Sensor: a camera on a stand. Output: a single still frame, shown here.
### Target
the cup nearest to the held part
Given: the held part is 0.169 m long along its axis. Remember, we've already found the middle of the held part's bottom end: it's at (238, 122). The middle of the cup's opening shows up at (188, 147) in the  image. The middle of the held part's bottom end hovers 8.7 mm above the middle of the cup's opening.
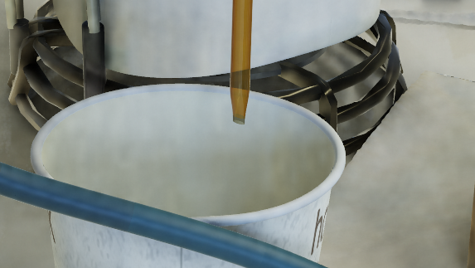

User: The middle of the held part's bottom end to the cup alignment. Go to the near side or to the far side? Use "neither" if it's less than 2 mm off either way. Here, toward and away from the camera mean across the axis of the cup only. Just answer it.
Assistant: neither

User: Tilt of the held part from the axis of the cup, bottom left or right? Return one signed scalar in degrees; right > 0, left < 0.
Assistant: 0

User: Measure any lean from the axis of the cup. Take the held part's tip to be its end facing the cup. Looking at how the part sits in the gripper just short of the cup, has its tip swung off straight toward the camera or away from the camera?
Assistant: Its tip has swung 2° away from the camera.

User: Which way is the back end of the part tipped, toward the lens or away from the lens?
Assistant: Toward the lens

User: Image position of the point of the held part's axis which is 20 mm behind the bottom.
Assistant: (240, 58)

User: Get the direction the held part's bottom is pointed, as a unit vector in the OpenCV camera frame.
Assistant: [-0.02, 0.90, 0.43]

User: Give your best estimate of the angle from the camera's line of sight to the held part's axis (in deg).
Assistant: 63 deg

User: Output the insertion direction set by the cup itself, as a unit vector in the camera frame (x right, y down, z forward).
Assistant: [-0.02, 0.92, 0.40]

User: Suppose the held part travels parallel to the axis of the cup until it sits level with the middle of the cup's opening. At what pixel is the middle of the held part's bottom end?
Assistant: (237, 149)
